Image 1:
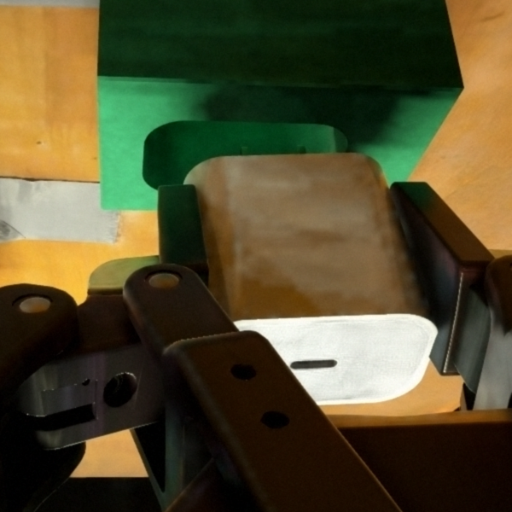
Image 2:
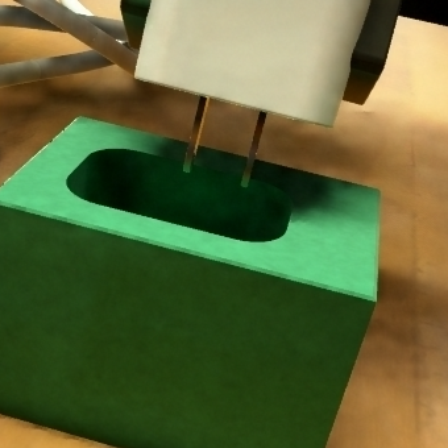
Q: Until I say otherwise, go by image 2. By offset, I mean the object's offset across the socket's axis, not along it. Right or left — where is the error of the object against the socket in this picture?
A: Right
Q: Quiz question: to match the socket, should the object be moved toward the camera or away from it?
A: Toward it
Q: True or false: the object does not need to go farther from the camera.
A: True
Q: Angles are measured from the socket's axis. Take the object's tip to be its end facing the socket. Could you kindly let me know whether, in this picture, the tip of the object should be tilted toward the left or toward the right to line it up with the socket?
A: The tip should be tilted toward the right.
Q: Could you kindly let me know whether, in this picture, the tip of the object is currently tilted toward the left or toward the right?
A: The tip is tilted toward the left.
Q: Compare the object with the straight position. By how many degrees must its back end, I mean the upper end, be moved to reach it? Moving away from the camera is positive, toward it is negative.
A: -16°
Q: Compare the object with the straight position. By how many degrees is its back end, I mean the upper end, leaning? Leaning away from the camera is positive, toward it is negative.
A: +16°
